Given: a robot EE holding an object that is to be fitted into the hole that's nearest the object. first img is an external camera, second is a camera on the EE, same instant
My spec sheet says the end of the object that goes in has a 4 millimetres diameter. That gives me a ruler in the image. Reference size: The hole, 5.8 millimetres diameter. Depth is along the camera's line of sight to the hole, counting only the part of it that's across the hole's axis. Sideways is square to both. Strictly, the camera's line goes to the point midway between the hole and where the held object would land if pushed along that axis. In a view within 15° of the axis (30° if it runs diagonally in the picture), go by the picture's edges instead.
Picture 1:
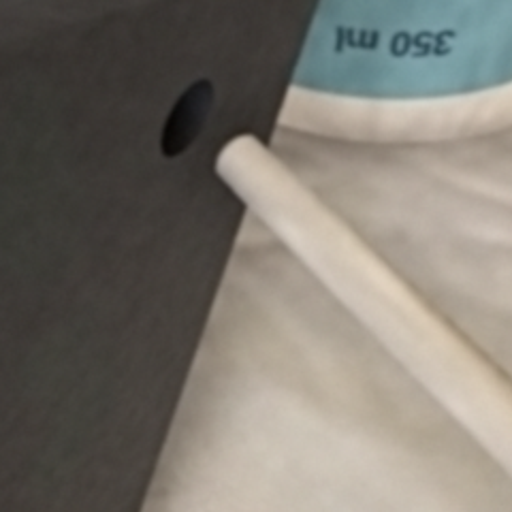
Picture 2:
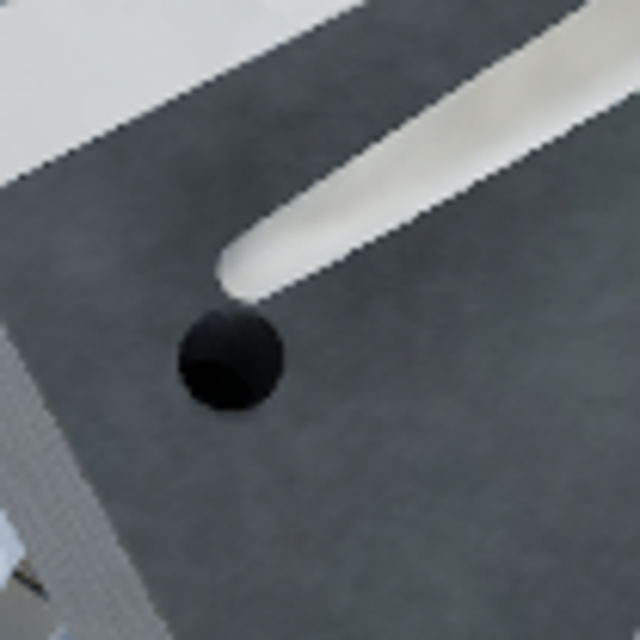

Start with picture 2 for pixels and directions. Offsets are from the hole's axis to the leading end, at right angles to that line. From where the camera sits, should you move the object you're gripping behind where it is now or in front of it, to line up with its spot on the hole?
In front
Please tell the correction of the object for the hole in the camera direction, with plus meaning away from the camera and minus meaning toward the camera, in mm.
-4.0 mm
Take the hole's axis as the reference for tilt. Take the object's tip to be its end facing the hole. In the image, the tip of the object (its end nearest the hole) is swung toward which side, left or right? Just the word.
left
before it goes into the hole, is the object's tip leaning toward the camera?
yes
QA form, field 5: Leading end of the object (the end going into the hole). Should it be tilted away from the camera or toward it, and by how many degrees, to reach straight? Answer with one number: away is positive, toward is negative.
6°
